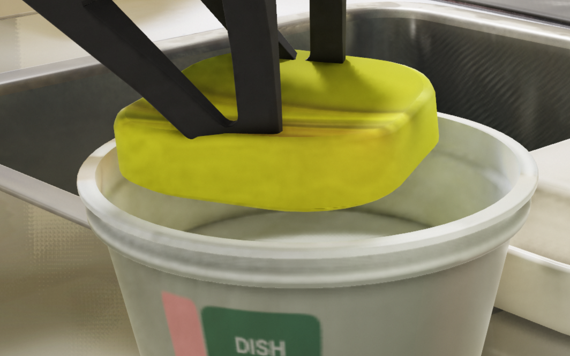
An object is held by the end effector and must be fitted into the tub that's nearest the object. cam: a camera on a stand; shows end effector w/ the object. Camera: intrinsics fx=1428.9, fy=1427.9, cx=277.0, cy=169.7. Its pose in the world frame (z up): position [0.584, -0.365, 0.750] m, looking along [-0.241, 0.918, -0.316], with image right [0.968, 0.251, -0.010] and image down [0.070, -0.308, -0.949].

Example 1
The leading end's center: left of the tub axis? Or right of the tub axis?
left
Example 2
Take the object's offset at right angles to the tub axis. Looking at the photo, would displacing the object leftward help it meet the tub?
No
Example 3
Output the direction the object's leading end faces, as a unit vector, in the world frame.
[0.02, 0.02, -1.00]
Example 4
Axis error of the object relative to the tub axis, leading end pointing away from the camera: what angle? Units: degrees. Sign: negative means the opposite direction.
1
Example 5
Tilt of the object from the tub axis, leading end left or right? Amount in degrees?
right, 1 degree
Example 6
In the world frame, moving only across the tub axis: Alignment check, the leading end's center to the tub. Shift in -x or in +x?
+x
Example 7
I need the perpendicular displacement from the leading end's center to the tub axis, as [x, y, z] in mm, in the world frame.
[5.9, 1.7, 0.0]
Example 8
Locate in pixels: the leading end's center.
(285, 158)
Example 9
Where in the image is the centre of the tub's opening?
(307, 166)
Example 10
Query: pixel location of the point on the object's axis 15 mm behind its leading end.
(284, 107)
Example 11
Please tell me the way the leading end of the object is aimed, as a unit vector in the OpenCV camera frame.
[0.03, 0.94, 0.33]
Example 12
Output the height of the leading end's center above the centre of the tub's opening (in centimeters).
0.2 cm
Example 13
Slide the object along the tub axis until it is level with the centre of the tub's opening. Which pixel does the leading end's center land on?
(285, 166)
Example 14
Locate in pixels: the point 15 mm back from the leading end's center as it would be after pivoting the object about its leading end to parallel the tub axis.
(285, 107)
